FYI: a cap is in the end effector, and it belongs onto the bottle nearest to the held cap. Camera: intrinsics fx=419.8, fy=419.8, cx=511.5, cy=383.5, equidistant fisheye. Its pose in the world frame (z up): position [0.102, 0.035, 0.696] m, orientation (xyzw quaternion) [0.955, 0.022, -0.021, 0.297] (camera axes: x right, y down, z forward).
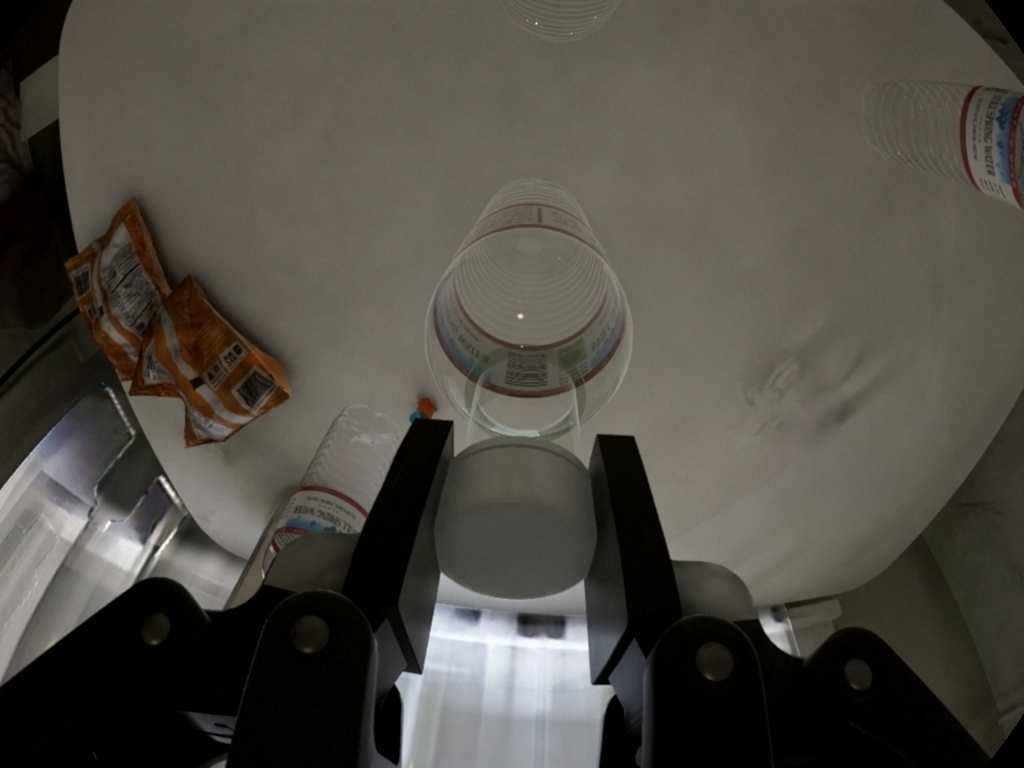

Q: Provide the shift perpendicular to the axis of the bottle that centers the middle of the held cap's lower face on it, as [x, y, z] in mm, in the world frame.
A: [0.7, -0.1, 0.0]
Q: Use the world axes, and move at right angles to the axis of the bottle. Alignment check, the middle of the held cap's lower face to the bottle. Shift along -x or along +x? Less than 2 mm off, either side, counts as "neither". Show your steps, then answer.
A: Move right ≈ 0.7 mm, along [1.00, 0.01, 0.00]
Move farther from the camera ≈ 0.1 mm, along [0.01, -1.00, 0.00]
x: 0.7 × 1.0 + 0.1 × 0.01 = 0.7 mm
So: neither
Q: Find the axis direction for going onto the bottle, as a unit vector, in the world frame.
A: [0.00, 0.00, -1.00]
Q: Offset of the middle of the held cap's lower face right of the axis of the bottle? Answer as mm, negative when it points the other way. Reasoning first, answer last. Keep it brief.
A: Leading end at [516, 496], bottle at [525, 400]
Gap along the axis ≈ 29.8 mm
Pushed straight on, it lands at [522, 400]
Its miss has a component of 2.8 px left
Scale that way ≈ 4.18 px/mm
Offset = 2.8 / 4.18 = 0.7 mm
So: -0.7
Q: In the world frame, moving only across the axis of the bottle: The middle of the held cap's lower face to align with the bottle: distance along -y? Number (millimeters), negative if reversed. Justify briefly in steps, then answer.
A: Move right ≈ 0.7 mm, along [1.00, 0.01, 0.00]
Move farther from the camera ≈ 0.1 mm, along [0.01, -1.00, 0.00]
y: 0.7 × 0.01 + 0.1 × -1.0 = -0.1 mm
So: 0.1
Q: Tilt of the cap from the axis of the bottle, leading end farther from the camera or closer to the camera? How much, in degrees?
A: 6° farther
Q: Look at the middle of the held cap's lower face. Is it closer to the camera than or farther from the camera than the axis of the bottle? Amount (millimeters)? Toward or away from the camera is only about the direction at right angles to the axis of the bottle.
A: 0.1 mm closer
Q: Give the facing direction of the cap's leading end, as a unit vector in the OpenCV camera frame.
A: [0.05, -0.48, 0.88]
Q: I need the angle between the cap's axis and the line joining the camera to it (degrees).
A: 44
